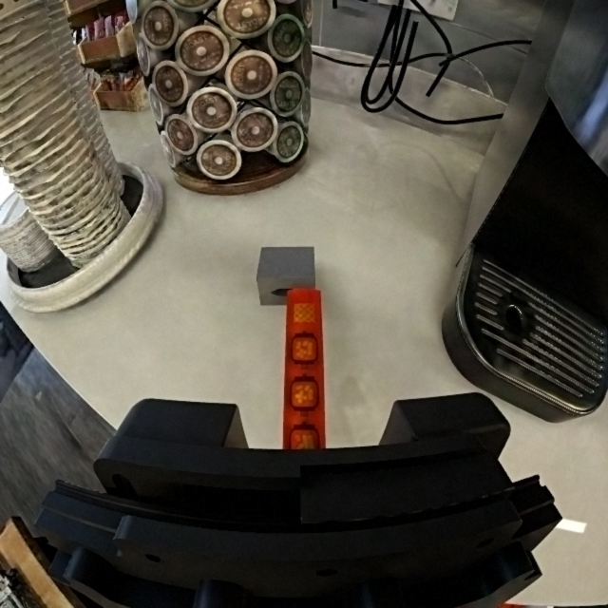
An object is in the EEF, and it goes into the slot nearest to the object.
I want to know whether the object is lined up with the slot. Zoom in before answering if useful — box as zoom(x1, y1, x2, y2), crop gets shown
zoom(190, 210, 380, 400)
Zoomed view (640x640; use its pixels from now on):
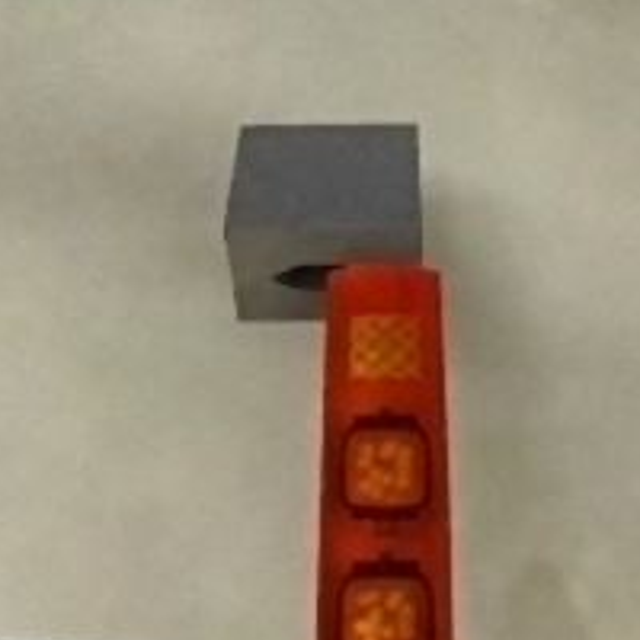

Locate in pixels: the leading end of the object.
(383, 270)

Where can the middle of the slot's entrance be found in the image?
(329, 277)

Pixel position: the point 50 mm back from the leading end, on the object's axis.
(384, 508)

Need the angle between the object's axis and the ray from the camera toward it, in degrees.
55 degrees

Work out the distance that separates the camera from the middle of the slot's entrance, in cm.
21.9 cm

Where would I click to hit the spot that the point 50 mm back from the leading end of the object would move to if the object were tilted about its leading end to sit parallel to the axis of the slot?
(383, 482)

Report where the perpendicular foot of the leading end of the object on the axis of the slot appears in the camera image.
(328, 303)

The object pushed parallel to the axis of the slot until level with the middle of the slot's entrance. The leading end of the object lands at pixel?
(383, 245)

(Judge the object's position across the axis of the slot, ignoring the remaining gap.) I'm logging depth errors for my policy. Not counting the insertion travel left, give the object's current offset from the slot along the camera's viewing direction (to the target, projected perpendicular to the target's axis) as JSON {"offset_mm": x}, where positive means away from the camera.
{"offset_mm": -9.6}

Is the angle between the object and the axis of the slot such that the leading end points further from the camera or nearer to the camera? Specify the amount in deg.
nearer, 10 degrees

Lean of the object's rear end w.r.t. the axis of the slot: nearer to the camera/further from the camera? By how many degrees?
further, 10 degrees

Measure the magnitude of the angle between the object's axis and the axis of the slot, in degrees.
10 degrees
